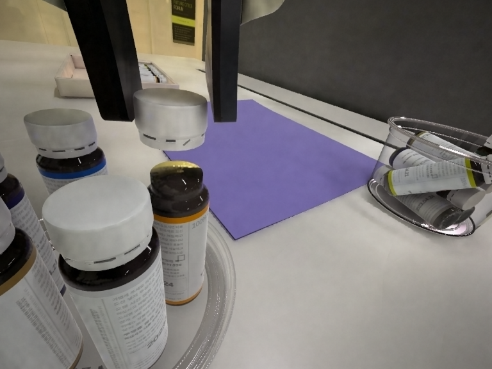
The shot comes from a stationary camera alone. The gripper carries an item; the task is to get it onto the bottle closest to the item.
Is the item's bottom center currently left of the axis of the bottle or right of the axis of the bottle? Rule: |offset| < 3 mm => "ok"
ok
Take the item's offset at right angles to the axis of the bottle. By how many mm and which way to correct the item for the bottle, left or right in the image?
1.0 mm right
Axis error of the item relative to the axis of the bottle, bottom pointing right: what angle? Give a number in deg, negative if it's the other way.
0
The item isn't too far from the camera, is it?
Yes, it is.
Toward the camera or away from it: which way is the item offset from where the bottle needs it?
Away
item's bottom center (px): [173, 137]
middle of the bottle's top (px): [177, 172]
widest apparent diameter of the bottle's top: 53 px
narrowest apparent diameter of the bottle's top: 26 px
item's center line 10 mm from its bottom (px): [172, 107]
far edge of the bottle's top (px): [176, 160]
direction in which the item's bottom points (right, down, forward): [-0.14, 0.83, 0.54]
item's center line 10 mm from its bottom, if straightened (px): [172, 107]
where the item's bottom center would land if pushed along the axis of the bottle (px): [174, 169]
